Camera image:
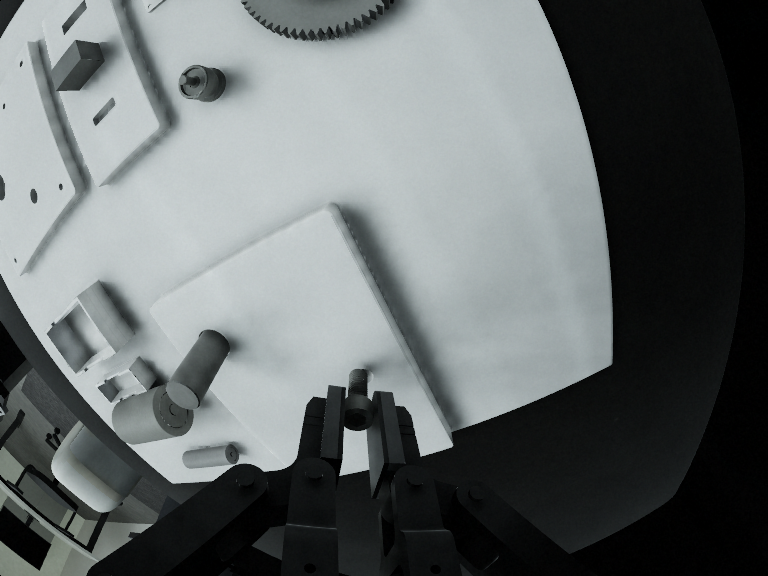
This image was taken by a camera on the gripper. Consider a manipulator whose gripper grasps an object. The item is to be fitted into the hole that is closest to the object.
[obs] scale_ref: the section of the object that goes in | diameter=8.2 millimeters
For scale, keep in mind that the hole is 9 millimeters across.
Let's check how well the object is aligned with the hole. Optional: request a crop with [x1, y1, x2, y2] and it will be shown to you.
[310, 320, 420, 430]
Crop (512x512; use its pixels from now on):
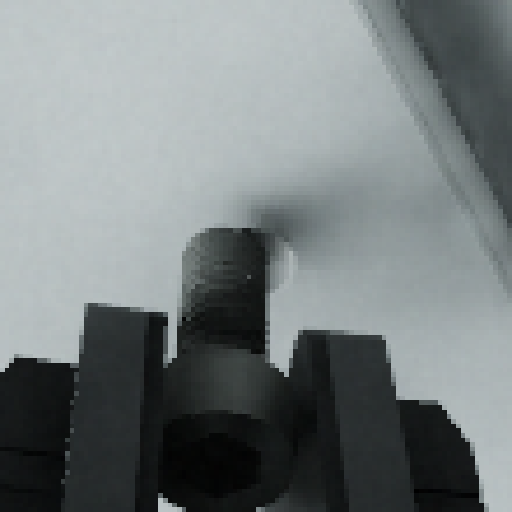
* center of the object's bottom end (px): [225, 257]
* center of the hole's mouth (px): [248, 264]
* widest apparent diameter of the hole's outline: 90 px
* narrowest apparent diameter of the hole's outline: 66 px
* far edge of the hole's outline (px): [246, 296]
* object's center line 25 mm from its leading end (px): [219, 439]
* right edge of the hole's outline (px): [293, 266]
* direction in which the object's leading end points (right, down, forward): [-0.05, -0.38, 0.92]
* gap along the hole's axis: 0.46 cm
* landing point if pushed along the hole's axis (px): [227, 226]

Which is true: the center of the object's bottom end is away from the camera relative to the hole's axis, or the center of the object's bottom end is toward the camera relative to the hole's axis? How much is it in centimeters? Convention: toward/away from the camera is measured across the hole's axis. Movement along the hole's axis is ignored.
toward, 0.48 cm

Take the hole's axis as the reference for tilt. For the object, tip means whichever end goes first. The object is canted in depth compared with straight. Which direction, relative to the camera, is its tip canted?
Away from the camera

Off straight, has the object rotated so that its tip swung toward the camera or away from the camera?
Away from the camera
